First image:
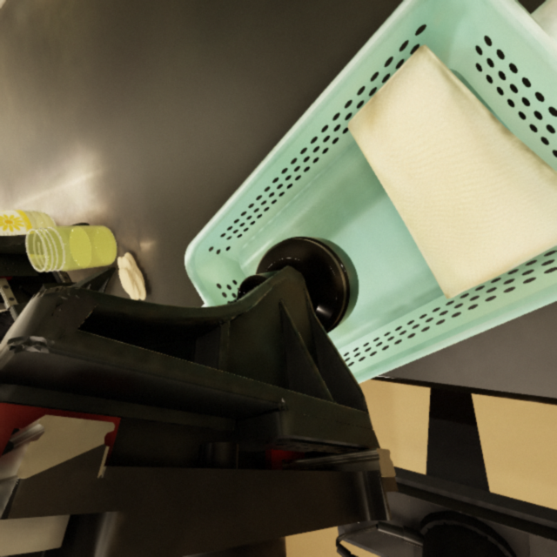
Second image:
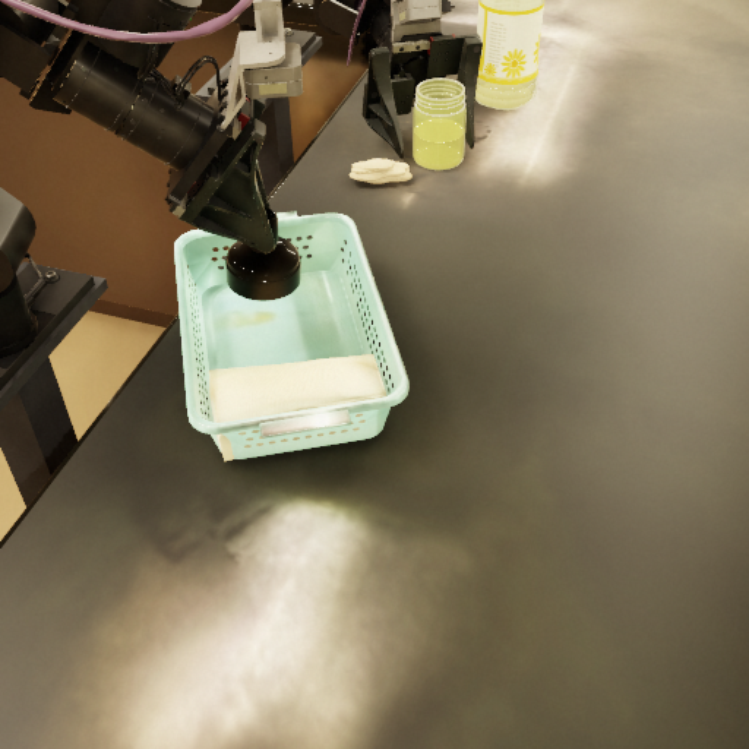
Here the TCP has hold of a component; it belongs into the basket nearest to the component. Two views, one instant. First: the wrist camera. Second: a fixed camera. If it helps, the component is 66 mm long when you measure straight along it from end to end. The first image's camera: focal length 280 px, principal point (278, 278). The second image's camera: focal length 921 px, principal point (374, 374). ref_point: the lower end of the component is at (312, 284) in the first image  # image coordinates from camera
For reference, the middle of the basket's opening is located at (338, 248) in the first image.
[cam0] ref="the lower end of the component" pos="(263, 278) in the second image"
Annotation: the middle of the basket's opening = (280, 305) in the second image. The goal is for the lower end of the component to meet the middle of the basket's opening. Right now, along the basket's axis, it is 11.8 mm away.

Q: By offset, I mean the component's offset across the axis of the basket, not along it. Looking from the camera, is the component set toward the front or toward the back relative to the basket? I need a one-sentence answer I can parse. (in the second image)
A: It is set toward the back.
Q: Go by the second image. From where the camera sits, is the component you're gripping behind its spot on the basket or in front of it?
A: Behind
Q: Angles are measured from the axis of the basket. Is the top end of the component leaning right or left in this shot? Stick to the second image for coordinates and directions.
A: Right.
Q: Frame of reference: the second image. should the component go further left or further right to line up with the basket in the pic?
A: further right
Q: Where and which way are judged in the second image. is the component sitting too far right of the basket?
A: no
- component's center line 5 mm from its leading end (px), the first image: (308, 285)
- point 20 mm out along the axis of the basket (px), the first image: (328, 250)
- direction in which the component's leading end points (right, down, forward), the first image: [0.52, -0.10, 0.85]
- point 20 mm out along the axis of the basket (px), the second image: (279, 287)
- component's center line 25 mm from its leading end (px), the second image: (263, 255)
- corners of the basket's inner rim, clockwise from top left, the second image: (178, 233), (346, 212), (407, 393), (195, 426)
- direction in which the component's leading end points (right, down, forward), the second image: [-0.06, 0.73, 0.68]
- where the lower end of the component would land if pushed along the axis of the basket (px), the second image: (265, 289)
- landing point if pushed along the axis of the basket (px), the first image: (318, 281)
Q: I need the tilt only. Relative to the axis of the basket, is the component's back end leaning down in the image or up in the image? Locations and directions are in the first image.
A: up
